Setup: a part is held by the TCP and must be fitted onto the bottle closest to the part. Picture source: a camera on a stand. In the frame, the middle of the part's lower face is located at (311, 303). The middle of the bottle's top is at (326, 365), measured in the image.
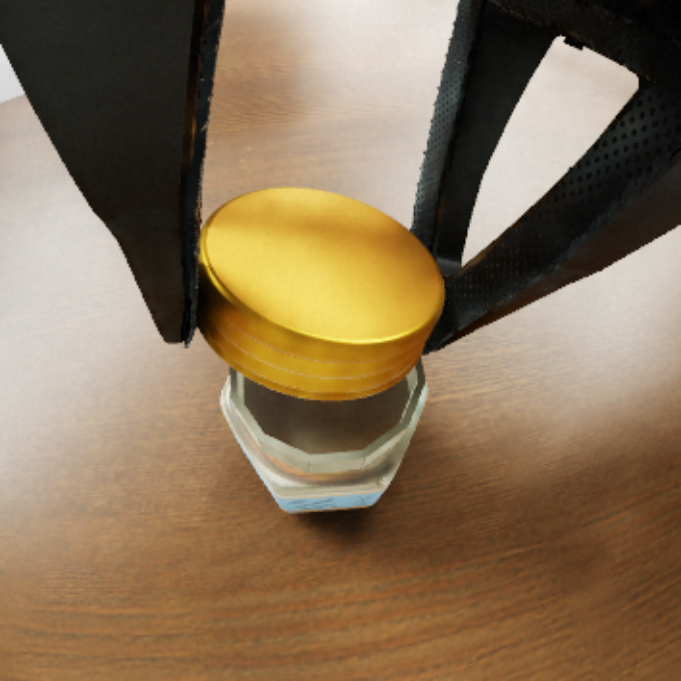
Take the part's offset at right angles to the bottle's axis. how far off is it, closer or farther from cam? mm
farther, 8 mm

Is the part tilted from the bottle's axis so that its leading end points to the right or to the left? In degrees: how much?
Left, 12°

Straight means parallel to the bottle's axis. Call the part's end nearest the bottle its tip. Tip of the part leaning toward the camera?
Yes
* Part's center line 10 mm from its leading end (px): (325, 257)
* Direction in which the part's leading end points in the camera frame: [-0.27, 0.69, 0.67]
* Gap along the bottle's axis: 7 mm
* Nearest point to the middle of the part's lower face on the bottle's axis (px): (327, 346)
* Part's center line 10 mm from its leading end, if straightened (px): (311, 267)
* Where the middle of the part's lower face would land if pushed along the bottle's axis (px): (311, 324)
